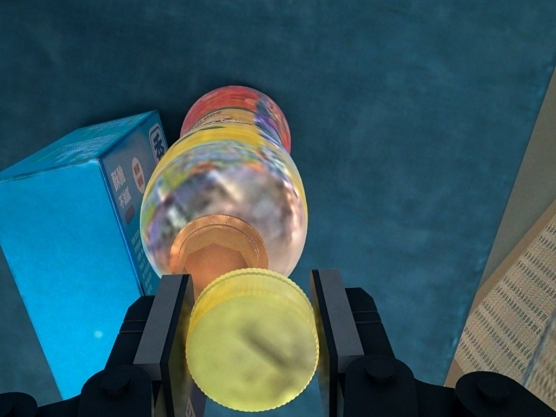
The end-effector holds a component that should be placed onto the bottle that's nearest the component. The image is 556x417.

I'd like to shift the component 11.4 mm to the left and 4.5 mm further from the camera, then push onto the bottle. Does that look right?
Not yet. Tilt the component's back end 3° further from the camera, pivoting on its leading end. Then make that move, and slide it straight on.
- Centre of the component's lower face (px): (252, 326)
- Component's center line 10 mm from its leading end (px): (251, 346)
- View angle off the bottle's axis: 25°
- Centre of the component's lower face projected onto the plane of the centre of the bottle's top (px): (255, 267)
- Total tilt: 3°
